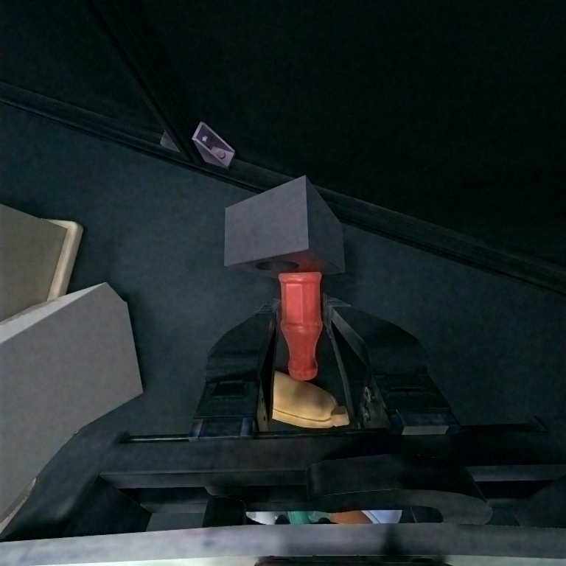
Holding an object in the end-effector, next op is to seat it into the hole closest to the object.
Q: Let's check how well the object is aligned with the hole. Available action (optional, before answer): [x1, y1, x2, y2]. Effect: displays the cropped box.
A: [140, 210, 360, 430]
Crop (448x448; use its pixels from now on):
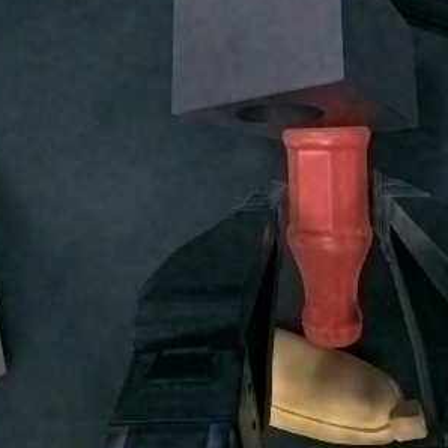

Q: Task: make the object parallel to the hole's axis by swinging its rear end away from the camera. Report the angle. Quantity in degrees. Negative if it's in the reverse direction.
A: -12

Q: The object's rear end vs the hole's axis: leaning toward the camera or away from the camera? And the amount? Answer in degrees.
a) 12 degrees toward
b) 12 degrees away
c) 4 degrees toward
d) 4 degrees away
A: b

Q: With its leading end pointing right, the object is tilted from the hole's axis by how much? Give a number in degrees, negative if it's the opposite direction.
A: -1

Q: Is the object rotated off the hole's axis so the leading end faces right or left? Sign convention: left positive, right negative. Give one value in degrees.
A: 1

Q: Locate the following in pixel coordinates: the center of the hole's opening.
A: [279, 114]

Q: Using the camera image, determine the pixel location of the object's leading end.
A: [325, 127]

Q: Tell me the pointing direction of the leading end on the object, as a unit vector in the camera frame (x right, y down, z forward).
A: [-0.04, -1.00, -0.05]

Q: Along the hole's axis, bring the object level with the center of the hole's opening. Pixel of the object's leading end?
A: [325, 113]

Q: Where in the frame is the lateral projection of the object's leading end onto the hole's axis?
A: [279, 129]

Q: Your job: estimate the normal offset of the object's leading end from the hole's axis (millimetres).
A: 16 mm
